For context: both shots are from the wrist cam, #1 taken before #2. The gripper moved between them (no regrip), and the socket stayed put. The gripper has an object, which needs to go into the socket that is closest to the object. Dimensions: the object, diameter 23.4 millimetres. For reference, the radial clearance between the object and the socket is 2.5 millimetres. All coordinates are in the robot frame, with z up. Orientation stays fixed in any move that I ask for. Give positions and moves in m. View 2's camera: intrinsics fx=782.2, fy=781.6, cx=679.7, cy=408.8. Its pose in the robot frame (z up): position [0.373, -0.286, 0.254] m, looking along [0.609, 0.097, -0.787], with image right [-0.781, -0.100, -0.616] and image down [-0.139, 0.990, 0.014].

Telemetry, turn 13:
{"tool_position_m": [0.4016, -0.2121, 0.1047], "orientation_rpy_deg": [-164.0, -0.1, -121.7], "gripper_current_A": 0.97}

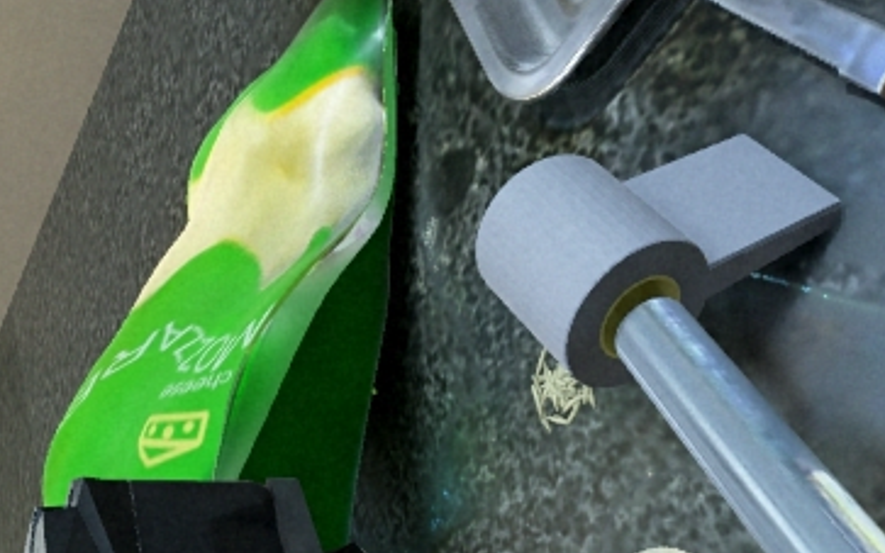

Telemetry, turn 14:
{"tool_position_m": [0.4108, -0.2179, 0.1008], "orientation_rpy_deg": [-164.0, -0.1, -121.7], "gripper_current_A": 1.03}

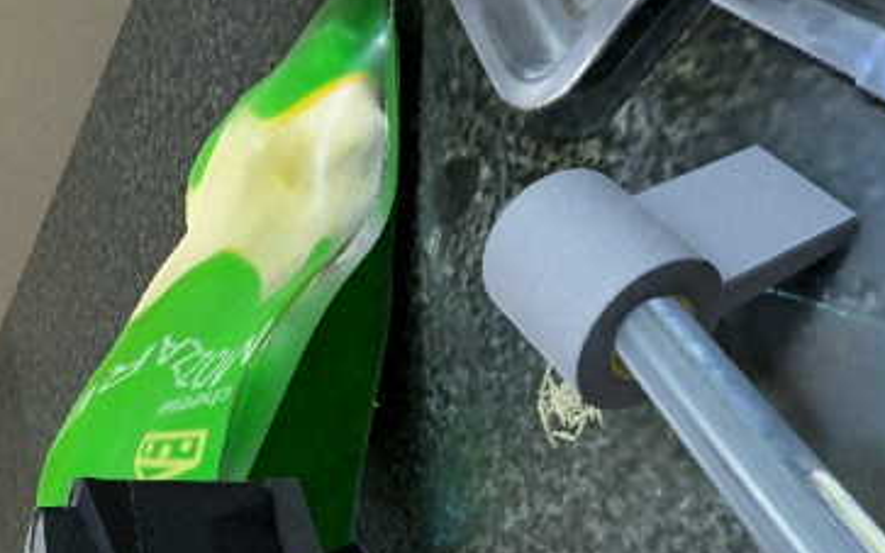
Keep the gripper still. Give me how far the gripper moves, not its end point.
[0.0000, 0.0000, 0.0000]

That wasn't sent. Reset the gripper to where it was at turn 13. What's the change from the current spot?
[-0.0092, 0.0058, 0.0039]
